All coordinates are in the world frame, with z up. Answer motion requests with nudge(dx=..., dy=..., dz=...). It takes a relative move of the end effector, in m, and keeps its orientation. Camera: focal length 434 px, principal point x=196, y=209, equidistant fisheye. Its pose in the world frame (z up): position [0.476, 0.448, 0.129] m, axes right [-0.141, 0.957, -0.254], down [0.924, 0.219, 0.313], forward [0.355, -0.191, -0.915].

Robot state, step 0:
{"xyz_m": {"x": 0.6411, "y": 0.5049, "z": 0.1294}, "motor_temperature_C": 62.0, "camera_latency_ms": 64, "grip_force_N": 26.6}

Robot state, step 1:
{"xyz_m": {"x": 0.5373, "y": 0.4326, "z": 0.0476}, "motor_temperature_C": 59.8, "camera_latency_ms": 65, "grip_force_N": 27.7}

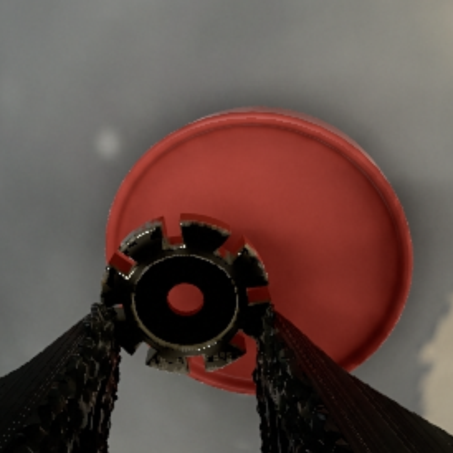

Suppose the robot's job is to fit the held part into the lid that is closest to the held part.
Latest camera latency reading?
65 ms
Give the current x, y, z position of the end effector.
{"x": 0.5373, "y": 0.4326, "z": 0.0476}
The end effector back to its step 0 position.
nudge(dx=0.1038, dy=0.0723, dz=0.0818)
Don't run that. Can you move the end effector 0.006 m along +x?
nudge(dx=0.0060, dy=0.0000, dz=0.0000)
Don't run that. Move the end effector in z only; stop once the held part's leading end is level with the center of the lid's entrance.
nudge(dx=0.0000, dy=0.0000, dz=-0.0261)
